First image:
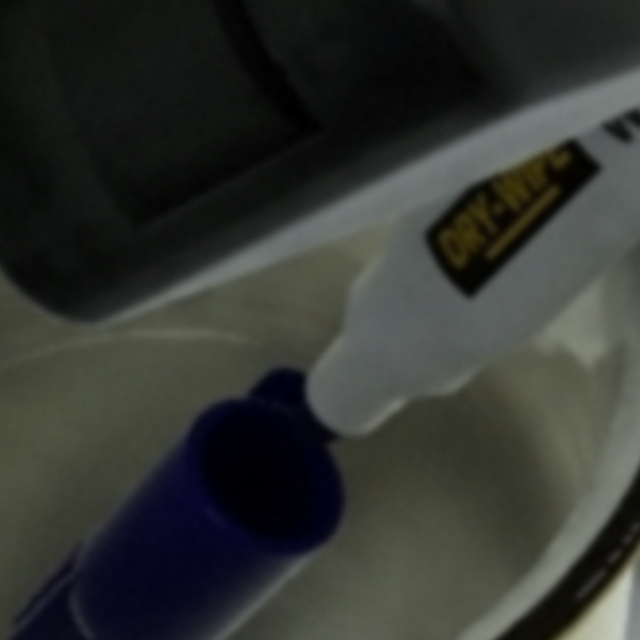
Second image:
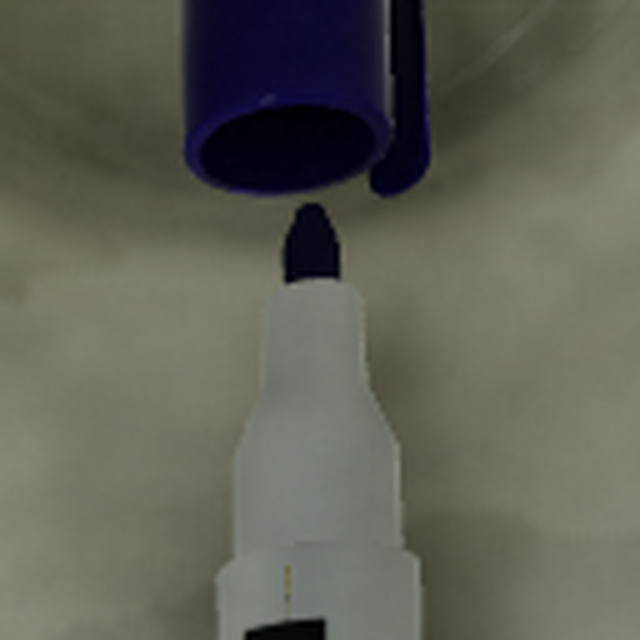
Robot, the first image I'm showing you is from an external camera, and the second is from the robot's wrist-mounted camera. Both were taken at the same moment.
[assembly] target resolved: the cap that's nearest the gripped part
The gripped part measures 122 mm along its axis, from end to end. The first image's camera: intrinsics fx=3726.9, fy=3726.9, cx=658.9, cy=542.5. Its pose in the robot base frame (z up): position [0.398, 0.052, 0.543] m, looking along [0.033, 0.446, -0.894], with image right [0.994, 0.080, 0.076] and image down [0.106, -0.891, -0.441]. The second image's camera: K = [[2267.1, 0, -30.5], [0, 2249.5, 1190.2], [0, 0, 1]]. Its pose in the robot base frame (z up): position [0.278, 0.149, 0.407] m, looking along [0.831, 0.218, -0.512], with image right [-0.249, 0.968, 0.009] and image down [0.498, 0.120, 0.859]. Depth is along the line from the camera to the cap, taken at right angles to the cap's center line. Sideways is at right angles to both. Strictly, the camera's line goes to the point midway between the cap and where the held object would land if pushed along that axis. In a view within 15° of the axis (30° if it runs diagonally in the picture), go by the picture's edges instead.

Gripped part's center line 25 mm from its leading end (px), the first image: (445, 297)
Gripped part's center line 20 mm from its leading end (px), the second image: (315, 461)
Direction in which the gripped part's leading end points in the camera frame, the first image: [-0.54, 0.45, 0.71]
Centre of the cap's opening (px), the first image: (267, 474)
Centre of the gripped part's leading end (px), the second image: (310, 203)
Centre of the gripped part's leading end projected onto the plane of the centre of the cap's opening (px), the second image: (308, 161)
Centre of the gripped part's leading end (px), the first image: (301, 440)
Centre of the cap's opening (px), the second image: (286, 149)

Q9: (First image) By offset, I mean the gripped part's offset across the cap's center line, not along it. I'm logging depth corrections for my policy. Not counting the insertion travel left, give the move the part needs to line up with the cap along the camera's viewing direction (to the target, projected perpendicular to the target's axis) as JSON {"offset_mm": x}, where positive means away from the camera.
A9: {"offset_mm": -2.8}

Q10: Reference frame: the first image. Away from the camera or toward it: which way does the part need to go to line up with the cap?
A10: toward

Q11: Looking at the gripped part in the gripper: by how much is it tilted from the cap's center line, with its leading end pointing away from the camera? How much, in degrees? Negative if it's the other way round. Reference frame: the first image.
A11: 0
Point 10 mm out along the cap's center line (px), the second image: (290, 279)
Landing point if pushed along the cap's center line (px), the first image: (283, 457)
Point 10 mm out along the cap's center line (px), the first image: (321, 419)

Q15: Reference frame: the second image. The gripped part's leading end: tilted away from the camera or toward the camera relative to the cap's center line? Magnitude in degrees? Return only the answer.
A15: 0 degrees

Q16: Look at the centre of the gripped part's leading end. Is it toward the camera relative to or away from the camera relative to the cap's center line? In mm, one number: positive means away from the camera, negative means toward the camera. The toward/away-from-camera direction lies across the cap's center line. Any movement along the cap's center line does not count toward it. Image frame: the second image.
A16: 2.3

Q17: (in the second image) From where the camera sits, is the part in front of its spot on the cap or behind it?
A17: behind
